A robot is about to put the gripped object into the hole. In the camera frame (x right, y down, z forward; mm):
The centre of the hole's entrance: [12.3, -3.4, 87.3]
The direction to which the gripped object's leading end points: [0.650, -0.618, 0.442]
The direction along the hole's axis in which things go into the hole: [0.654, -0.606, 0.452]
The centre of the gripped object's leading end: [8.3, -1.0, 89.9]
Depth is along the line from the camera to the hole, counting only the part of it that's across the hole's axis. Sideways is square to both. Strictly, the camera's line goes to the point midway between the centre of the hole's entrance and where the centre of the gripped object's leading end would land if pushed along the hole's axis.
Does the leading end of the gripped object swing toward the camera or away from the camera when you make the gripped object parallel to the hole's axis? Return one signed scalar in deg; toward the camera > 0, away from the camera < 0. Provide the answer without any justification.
-1
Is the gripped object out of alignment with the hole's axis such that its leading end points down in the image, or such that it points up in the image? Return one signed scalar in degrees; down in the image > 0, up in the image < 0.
-1
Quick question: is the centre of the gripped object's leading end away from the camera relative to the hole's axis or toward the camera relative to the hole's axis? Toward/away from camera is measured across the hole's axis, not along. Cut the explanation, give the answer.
away
